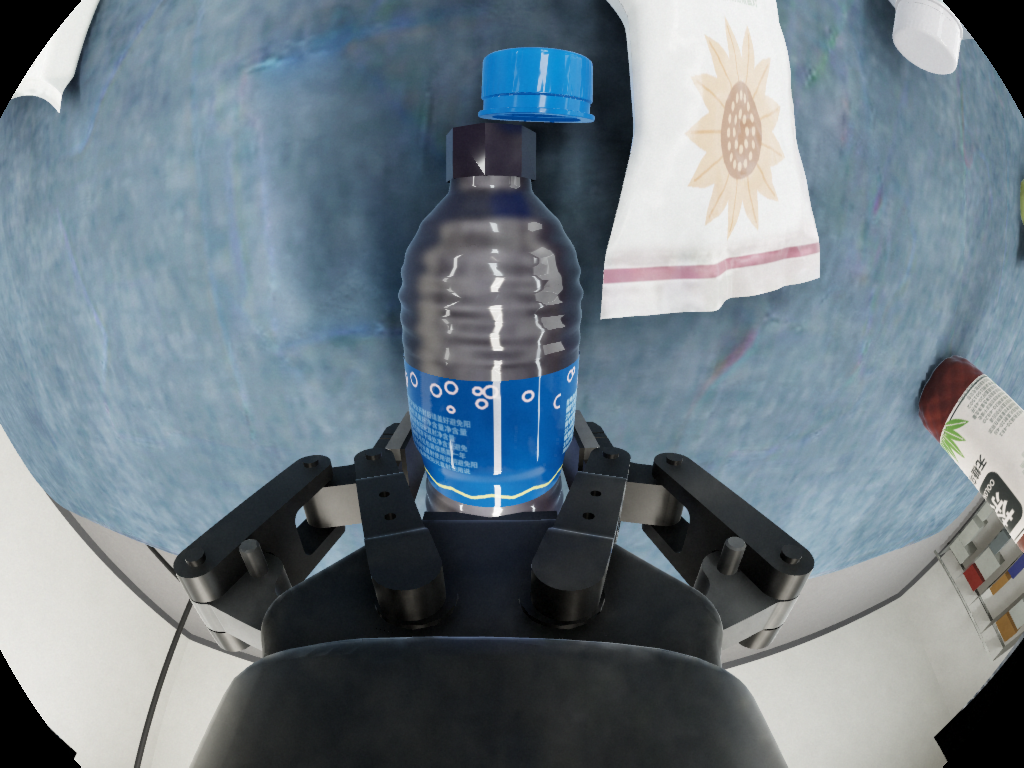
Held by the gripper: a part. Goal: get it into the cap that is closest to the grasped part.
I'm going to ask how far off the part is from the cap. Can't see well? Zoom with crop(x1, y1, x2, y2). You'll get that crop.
crop(290, 100, 670, 480)
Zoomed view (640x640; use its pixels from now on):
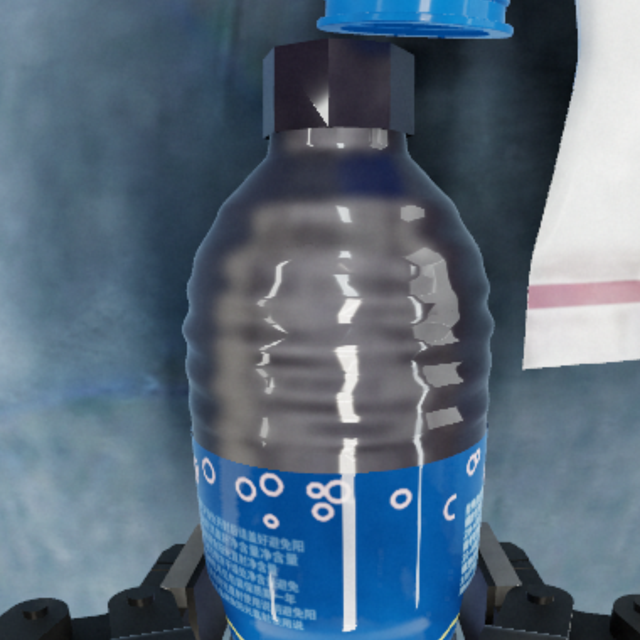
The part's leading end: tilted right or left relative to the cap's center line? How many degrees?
1° left
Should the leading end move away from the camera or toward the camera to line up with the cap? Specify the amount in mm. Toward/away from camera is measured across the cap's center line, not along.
Can't tell exactly from this view: somewhere between 11.0 mm toward and 2.0 mm away. I'd look again from closer, or from another side.
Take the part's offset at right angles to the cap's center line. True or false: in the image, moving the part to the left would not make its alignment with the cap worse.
False
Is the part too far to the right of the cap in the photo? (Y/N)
N
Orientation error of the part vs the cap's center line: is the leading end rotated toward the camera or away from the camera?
Away
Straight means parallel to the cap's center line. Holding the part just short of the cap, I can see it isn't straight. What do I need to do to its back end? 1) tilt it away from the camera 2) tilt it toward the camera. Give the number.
1
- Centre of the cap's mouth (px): (415, 30)
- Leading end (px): (337, 55)
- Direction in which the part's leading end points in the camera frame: [0.00, -0.92, -0.39]
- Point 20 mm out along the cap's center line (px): (411, 141)
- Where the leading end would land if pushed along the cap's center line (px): (338, 30)
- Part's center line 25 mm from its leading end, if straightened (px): (337, 190)
